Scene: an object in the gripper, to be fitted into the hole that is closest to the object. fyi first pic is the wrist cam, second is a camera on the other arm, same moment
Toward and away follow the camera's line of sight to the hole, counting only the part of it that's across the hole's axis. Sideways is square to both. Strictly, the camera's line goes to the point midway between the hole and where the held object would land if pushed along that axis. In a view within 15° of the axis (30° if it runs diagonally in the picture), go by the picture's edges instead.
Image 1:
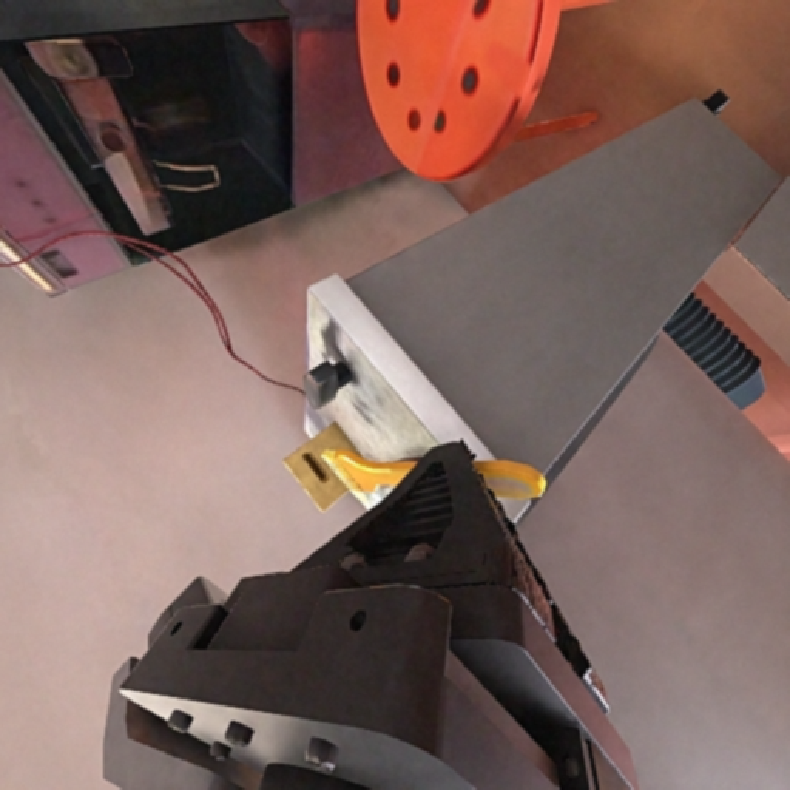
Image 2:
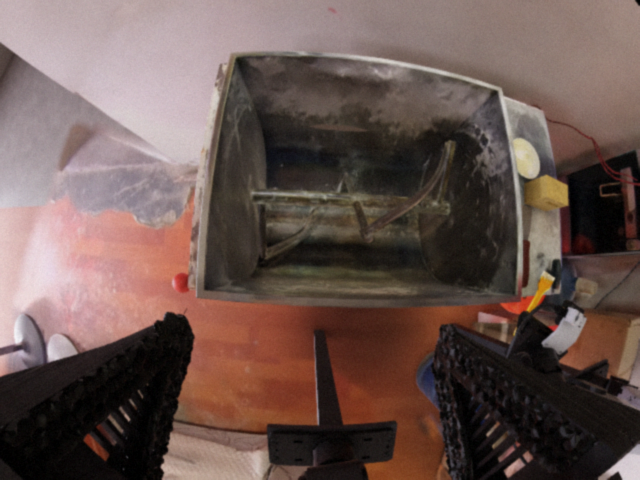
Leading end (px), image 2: (549, 274)
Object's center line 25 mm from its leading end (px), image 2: (543, 286)
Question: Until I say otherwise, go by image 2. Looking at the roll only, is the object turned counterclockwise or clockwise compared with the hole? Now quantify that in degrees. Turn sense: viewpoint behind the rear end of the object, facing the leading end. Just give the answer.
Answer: 6 deg counterclockwise
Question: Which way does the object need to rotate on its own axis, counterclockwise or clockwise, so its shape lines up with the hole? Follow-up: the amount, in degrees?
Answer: 6 deg clockwise
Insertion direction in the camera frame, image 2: [0.18, -0.98, 0.09]
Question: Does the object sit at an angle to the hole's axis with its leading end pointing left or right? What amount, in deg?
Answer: 21 deg right
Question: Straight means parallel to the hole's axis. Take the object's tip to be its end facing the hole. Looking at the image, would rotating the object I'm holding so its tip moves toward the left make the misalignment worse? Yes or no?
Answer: No
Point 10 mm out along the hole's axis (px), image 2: (552, 209)
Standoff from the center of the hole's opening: 129.0 mm
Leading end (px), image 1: (338, 470)
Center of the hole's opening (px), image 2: (552, 204)
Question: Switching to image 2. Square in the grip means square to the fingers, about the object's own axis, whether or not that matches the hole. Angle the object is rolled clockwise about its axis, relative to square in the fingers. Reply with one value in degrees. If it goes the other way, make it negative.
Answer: 1
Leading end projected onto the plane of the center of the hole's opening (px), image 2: (552, 203)
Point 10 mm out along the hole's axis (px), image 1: (317, 466)
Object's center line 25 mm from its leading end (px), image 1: (362, 471)
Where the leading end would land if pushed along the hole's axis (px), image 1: (315, 469)
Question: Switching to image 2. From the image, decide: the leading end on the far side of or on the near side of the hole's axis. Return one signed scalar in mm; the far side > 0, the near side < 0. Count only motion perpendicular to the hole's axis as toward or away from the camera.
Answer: -2.7
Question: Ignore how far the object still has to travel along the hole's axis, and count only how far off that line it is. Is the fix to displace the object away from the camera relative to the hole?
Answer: Yes
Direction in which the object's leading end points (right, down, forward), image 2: [0.42, -0.89, -0.18]
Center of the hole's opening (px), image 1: (316, 466)
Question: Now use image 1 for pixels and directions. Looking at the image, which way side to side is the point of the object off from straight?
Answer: Left
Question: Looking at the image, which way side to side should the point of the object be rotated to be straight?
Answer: Right
